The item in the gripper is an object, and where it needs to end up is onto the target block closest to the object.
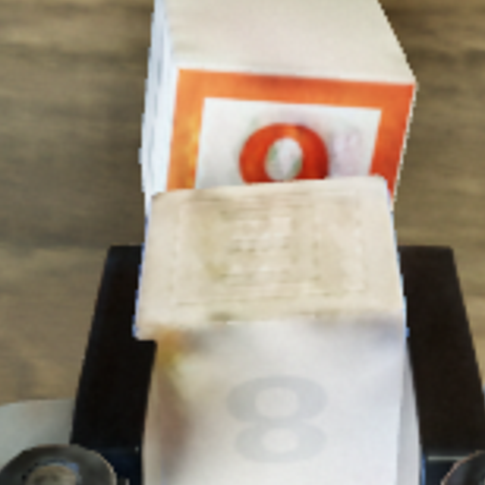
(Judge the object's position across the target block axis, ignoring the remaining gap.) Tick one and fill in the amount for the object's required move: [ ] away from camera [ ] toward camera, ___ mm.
Toward camera, 11.5 mm
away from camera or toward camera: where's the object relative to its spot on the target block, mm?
away from camera, 11.5 mm
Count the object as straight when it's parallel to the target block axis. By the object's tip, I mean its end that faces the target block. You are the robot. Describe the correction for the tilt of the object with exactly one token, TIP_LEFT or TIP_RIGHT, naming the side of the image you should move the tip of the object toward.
TIP_LEFT
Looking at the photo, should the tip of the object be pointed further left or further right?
It should be pointed further left.
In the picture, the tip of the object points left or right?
right
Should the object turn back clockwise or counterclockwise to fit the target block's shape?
clockwise
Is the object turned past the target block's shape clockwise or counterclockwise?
counterclockwise
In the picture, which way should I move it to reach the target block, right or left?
right
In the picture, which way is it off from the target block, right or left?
left
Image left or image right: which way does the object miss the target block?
Image left
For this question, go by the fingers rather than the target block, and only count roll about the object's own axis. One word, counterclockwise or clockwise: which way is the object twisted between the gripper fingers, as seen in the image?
counterclockwise
